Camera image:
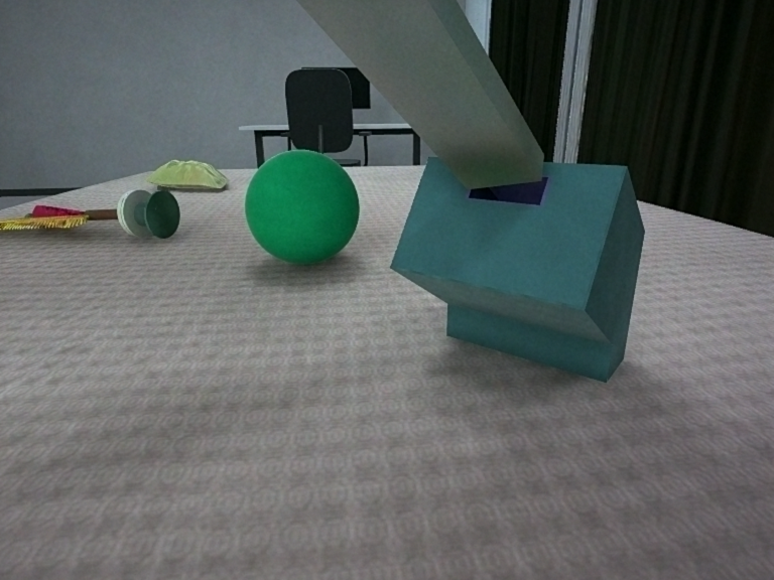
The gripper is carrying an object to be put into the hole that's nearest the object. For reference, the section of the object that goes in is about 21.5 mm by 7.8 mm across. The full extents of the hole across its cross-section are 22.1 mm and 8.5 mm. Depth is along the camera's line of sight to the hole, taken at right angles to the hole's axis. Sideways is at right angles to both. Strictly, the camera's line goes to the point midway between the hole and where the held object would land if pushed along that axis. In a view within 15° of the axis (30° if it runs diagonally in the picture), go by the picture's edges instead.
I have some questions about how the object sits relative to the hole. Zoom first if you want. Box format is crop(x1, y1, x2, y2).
crop(330, 0, 640, 310)
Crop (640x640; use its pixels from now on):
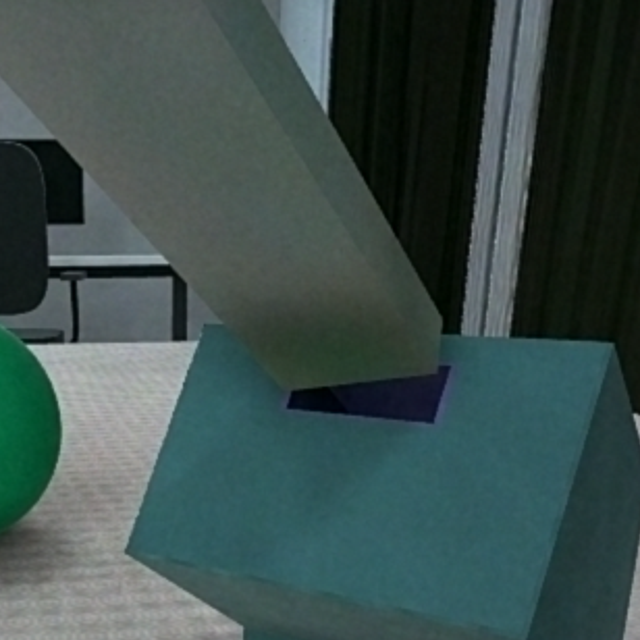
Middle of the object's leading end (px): [360, 356]
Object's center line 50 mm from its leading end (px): [183, 112]
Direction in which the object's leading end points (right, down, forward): [0.53, 0.28, 0.80]
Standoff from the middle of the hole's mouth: 4.5 mm
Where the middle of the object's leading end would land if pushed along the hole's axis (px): [371, 372]
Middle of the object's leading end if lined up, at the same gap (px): [354, 373]
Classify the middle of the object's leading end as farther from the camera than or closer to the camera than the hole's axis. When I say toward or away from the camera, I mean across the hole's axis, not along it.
Farther
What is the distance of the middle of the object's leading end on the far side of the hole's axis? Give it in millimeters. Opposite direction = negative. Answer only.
1.5
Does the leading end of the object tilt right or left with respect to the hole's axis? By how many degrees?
Right, 1°
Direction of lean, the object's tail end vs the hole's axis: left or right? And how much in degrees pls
Left, 1°
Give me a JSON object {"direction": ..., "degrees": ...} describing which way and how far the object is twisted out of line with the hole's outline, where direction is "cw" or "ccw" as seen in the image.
{"direction": "ccw", "degrees": 11}
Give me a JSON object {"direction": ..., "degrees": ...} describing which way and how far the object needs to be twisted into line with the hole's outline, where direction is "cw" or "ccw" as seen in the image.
{"direction": "cw", "degrees": 11}
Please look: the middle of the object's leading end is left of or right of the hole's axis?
Right
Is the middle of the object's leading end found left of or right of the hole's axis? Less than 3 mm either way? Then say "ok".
ok
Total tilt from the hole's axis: 1°
